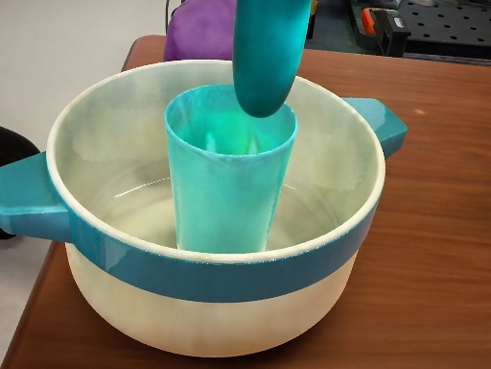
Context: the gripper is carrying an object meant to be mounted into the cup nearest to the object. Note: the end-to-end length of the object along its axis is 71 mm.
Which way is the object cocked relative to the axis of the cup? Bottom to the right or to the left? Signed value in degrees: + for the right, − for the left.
-1

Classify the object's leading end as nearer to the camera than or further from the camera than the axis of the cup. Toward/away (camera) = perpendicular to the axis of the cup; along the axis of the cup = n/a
Further

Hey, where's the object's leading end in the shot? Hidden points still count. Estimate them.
(258, 113)

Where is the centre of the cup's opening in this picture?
(231, 117)

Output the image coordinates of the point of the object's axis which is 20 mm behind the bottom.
(264, 63)

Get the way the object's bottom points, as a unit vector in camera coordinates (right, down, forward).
[-0.10, 0.77, 0.63]

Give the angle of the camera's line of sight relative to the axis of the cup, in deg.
58 degrees

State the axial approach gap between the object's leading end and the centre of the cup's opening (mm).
1.3 mm

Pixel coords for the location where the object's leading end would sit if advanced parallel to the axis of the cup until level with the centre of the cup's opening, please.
(257, 116)

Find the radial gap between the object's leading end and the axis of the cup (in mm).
9.8 mm
